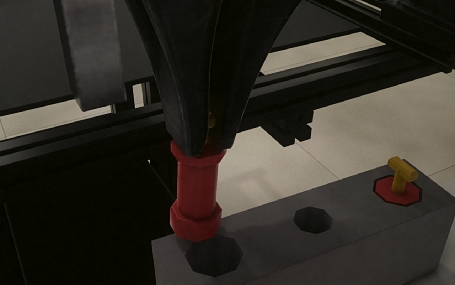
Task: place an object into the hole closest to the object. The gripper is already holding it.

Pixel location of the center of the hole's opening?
(214,254)

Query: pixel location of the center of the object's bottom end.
(195,226)

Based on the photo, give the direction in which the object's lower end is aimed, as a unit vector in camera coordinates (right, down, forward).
[-0.07, 0.84, 0.53]

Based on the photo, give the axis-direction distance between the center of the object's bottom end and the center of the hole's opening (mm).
5

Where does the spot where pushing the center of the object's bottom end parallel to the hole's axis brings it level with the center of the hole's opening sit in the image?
(195,235)

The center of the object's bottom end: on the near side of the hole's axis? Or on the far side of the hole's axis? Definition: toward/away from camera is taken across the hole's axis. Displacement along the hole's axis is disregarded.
Far side

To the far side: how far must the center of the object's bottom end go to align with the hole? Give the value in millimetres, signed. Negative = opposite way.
-11

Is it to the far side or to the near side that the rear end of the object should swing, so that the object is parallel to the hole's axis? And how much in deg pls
1° to the near side

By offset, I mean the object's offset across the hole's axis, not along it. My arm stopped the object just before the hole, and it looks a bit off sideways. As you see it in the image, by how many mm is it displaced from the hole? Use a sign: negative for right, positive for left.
+7 mm

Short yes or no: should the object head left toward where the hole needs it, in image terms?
No

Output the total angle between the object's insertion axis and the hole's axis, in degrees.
4
